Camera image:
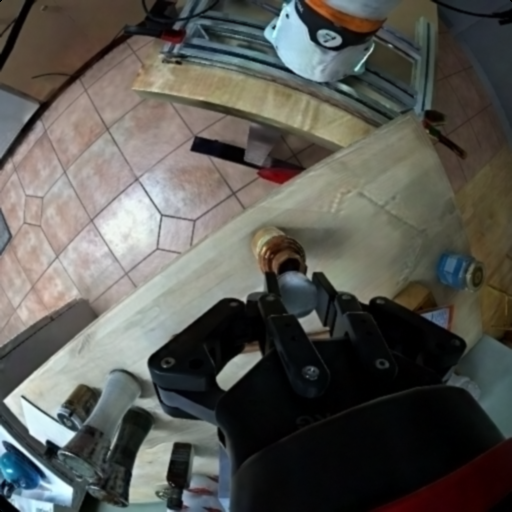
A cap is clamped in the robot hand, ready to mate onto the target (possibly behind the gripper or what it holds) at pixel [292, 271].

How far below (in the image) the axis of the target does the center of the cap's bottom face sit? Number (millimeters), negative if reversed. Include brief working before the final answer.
Leading end at (292, 291), target at (292, 271)
Gap along the axis ≈ 10.6 mm
Pushed straight on, it lands at (289, 286)
Its miss has a component of 15.5 px down in the image
Scale that way ≈ 1.29 px/mm
Offset = 15.5 / 1.29 = 12.0 mm
Answer: 12.0
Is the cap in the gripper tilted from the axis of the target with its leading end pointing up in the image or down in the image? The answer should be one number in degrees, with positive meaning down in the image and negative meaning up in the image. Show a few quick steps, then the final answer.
Leading end at (292, 291)
20 mm back along its center line: (297, 298)
If it were straight, that would be at (298, 301)
The difference has a component of 3.0 px up in the image
At about 1.48 px/mm, that's 3.0 / 1.48 = 2.0 mm
Its tail end leans asin(2.0 / 20) = 6° that way, so its leading end points down in the image
Answer: 6
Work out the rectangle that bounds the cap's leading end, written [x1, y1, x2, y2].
[271, 271, 312, 311]
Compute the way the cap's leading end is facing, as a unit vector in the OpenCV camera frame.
[-0.04, -0.09, 1.00]
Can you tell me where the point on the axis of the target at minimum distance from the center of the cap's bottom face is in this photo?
(295, 275)
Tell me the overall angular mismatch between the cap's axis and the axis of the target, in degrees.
6 degrees
